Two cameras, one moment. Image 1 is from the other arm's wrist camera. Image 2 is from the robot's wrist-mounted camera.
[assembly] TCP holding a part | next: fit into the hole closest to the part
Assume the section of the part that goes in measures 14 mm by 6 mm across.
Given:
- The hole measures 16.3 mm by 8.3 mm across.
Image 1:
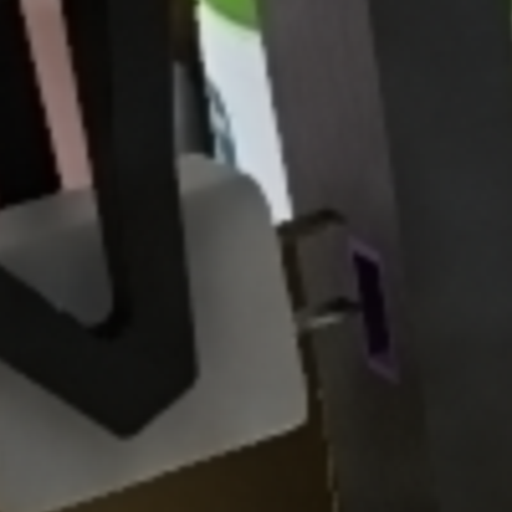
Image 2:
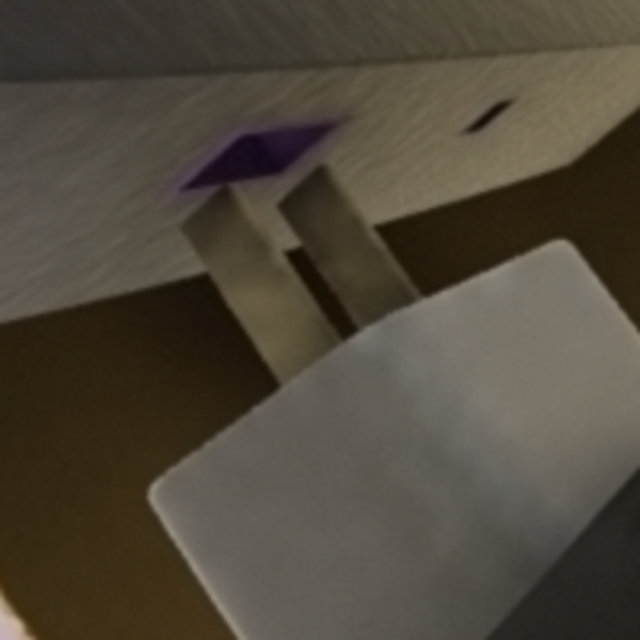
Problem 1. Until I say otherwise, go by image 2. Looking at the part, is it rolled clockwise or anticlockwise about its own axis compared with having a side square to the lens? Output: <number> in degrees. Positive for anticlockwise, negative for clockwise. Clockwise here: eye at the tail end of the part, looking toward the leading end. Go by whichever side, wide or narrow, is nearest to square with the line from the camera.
33.9
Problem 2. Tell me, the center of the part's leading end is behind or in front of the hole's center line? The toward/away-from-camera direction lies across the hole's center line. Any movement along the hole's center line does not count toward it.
in front
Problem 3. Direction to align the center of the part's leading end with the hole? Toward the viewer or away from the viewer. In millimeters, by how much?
away, 10.2 mm
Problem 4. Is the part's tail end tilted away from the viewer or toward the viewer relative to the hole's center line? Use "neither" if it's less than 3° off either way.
neither
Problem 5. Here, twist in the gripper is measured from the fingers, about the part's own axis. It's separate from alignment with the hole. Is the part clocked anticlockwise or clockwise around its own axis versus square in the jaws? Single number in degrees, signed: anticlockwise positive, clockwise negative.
6.1
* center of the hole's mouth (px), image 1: (373, 311)
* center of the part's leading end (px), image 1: (345, 260)
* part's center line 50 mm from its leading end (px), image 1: (43, 357)
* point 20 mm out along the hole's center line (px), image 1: (260, 350)
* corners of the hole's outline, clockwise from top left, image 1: (352, 249), (378, 264), (394, 372), (369, 356)
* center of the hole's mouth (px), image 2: (262, 155)
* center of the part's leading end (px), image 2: (255, 192)
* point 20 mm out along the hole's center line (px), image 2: (390, 346)
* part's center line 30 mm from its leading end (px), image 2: (476, 511)
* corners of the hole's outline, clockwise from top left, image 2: (176, 192), (240, 135), (340, 121), (280, 173)
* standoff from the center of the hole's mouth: 5.0 mm
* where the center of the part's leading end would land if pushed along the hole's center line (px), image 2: (222, 142)
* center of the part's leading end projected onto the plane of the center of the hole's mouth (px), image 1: (374, 251)
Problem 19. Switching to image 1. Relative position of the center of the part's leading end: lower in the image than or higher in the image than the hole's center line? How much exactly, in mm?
higher, 7.9 mm
